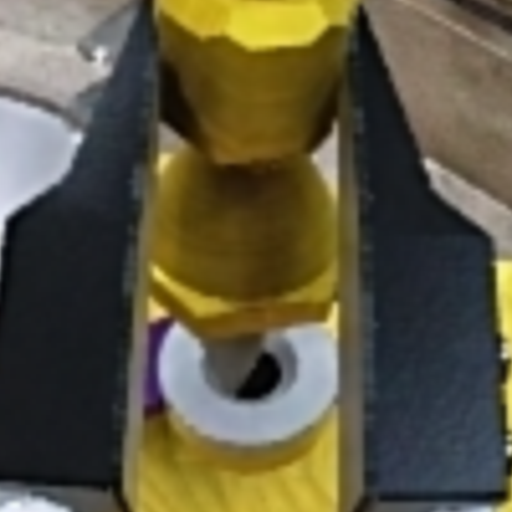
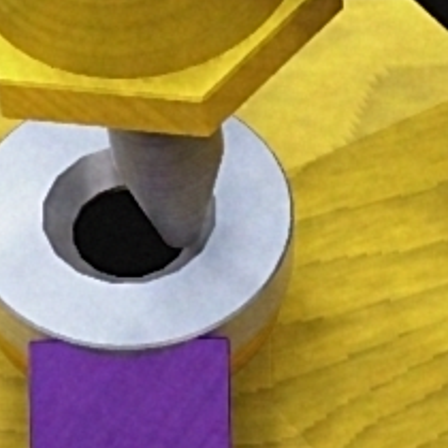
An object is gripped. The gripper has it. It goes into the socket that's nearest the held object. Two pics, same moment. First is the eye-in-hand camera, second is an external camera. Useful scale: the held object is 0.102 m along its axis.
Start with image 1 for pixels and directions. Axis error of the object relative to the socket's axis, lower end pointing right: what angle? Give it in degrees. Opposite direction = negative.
-1
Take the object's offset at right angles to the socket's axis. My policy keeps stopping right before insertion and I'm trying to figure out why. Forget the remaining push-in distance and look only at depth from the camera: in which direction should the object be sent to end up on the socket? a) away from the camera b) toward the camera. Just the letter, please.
a
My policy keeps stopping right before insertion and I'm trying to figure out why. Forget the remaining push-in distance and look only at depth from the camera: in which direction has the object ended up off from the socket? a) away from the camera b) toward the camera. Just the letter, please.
b
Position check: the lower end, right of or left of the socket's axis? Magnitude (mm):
left, 3 mm
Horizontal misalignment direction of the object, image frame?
left
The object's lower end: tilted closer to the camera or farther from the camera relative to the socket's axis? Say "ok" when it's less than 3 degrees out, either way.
closer
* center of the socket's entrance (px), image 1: (249, 364)
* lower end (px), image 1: (229, 385)
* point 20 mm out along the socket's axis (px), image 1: (254, 292)
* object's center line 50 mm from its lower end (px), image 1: (245, 157)
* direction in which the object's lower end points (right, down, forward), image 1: [-0.04, 0.76, 0.65]
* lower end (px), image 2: (181, 232)
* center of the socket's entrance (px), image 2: (129, 213)
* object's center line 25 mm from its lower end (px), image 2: (152, 53)
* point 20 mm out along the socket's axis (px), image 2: (119, 74)
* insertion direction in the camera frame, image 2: [0.01, 0.61, 0.79]
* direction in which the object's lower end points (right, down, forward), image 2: [0.08, 0.62, 0.78]
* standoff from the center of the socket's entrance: 1 mm
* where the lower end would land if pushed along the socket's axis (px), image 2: (181, 236)
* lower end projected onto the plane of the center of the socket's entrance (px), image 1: (229, 387)
